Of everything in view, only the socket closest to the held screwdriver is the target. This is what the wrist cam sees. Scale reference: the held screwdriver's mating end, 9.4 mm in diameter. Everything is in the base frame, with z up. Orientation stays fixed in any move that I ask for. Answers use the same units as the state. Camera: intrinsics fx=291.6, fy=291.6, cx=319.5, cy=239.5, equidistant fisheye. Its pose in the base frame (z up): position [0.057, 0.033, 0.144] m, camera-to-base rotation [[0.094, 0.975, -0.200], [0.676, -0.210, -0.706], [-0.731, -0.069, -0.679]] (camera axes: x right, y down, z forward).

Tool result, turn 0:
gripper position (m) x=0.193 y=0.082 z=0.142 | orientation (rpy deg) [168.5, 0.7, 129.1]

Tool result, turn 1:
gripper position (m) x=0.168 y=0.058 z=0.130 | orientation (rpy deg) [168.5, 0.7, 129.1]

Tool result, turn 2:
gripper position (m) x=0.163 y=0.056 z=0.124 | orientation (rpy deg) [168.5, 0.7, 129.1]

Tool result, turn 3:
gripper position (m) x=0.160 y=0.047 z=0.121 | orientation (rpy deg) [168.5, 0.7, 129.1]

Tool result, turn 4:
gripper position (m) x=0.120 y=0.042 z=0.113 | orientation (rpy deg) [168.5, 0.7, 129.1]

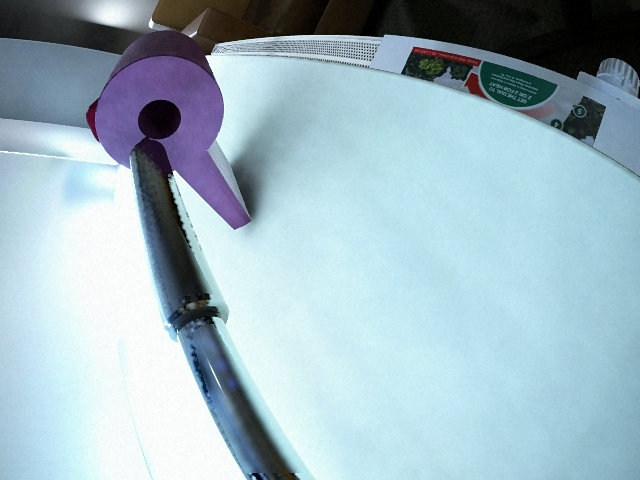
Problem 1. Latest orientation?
[168.5, 0.7, 129.1]
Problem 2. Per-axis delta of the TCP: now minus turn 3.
x=-0.040 y=-0.005 z=-0.008
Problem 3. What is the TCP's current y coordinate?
0.042 m
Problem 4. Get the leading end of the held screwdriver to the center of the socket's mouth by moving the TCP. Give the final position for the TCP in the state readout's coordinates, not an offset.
x=0.111 y=0.039 z=0.109
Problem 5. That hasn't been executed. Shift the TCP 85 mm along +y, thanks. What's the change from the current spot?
x=0.000 y=0.085 z=0.000
